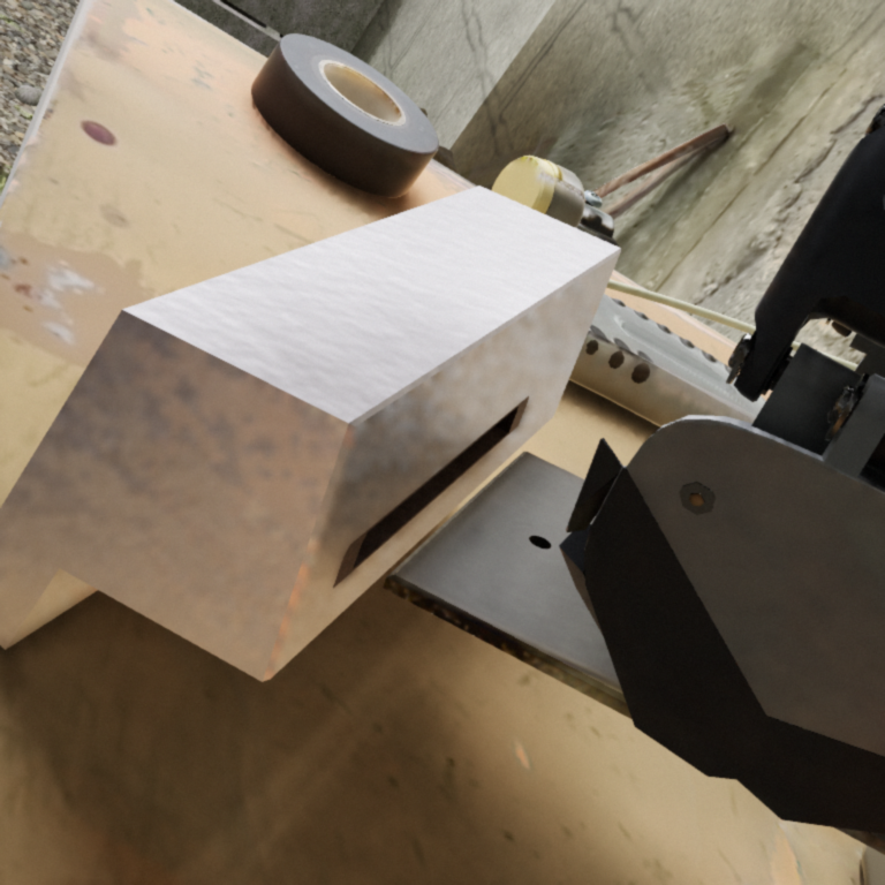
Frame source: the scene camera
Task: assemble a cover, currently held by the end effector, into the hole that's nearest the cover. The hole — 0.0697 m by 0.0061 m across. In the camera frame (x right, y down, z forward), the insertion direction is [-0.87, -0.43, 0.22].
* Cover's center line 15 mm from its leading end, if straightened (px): (540, 548)
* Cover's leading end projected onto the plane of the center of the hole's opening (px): (442, 498)
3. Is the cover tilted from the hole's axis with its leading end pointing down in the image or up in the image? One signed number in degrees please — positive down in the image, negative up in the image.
0
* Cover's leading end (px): (461, 508)
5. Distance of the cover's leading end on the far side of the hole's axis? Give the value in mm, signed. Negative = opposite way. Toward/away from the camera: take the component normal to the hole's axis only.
5
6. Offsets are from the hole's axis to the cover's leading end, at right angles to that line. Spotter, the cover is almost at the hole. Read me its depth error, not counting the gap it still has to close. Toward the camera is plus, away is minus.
-5 mm
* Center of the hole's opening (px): (447, 476)
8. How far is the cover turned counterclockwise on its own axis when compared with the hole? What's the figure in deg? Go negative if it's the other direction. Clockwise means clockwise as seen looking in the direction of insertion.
-1
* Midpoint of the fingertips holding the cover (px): (742, 668)
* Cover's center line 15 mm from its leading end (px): (540, 548)
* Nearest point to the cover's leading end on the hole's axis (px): (467, 486)
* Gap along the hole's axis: 4 mm
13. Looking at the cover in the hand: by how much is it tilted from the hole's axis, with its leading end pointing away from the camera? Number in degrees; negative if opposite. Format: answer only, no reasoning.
0
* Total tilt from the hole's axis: 0°
